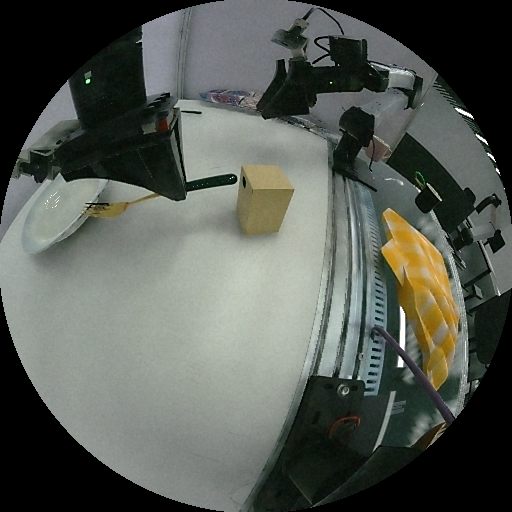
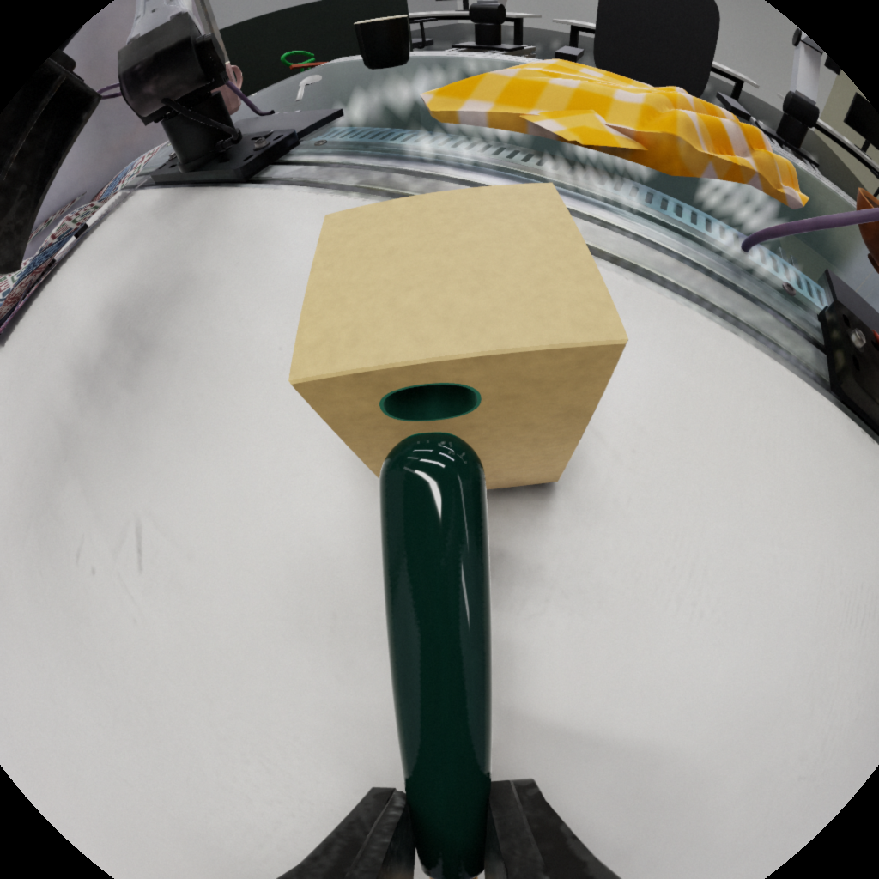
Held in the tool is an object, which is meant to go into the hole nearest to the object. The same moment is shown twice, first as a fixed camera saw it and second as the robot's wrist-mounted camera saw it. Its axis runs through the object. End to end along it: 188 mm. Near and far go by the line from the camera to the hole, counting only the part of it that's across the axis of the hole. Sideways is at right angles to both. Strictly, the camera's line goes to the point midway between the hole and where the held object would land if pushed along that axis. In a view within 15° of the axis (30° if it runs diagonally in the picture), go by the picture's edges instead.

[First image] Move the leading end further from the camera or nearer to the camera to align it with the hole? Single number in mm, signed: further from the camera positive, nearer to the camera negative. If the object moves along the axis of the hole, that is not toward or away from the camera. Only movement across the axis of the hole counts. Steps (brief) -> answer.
The first image: leading end at (237, 178), hole at (244, 182)
The second image: leading end at (430, 434), hole at (430, 403)
Let g be the gap along the axis, d the offset away from the first image's camera, and s the offset downward in the first image
s ≈ -4.6 mm
In the first image it looks 7.0 mm out along the axis: 0.97 g + 0.25 d = 7.0
In the second image it looks -0.3 mm across the axis (right is positive): -0.76 d + 0.65 s = -0.3
Solving: g = 8.1 mm, d = -3.5 mm
So: 3.5
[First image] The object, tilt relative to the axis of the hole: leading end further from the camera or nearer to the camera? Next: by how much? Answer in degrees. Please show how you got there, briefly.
If it were straight, the object would be seen about 78° from end-on
It's seen about 84° from end-on
Its rear end leans 84 - 78 = 6° further from the camera, so its leading end points nearer to the camera
So: 6° nearer
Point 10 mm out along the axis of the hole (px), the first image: (235, 182)
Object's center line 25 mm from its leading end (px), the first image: (213, 181)
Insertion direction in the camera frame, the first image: [0.95, -0.14, 0.28]
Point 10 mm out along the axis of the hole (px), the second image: (433, 461)
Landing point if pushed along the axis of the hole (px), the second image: (427, 384)
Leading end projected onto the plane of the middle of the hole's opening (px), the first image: (244, 178)
